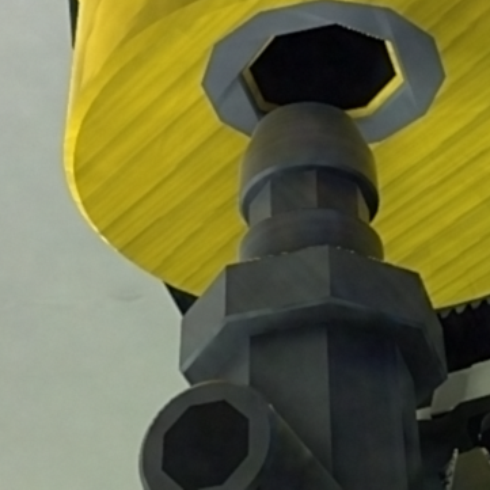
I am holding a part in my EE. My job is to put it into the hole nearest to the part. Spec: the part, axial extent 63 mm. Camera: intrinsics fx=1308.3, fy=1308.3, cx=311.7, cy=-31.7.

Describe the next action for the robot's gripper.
Swing the part's rear end 4 degrees further from the camera, pivoting on its leading end. Shift the part 1.8 mm to the right. Then slide it straight in.
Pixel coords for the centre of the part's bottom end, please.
(306, 136)
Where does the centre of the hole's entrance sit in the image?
(323, 79)
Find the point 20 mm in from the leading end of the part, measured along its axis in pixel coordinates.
(313, 331)
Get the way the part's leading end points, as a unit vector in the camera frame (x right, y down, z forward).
[-0.03, -0.67, 0.74]
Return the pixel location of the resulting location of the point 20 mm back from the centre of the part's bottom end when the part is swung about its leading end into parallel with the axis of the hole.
(318, 341)
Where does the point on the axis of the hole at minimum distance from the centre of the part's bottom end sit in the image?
(327, 134)
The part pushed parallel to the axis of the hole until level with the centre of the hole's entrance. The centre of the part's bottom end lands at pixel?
(303, 81)
